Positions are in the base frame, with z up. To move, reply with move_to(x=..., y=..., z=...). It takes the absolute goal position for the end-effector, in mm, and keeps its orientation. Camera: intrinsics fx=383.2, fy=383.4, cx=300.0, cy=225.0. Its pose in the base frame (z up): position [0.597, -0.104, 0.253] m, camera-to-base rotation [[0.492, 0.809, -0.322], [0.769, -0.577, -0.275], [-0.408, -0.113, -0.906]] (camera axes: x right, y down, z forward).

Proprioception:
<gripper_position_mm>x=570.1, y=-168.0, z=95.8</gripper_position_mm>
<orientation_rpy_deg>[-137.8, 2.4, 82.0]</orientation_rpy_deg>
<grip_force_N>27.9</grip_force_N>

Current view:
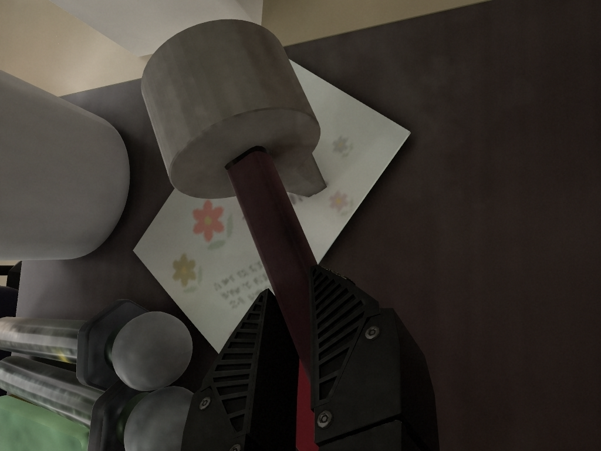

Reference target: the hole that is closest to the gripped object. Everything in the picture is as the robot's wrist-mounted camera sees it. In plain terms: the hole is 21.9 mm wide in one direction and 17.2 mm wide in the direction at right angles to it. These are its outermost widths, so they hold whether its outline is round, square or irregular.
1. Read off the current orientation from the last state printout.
[-137.8, 2.4, 82.0]
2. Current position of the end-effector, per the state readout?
x=570.1, y=-168.0, z=95.8
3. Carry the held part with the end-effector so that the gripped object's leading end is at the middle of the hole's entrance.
move_to(x=567.9, y=-167.3, z=95.3)
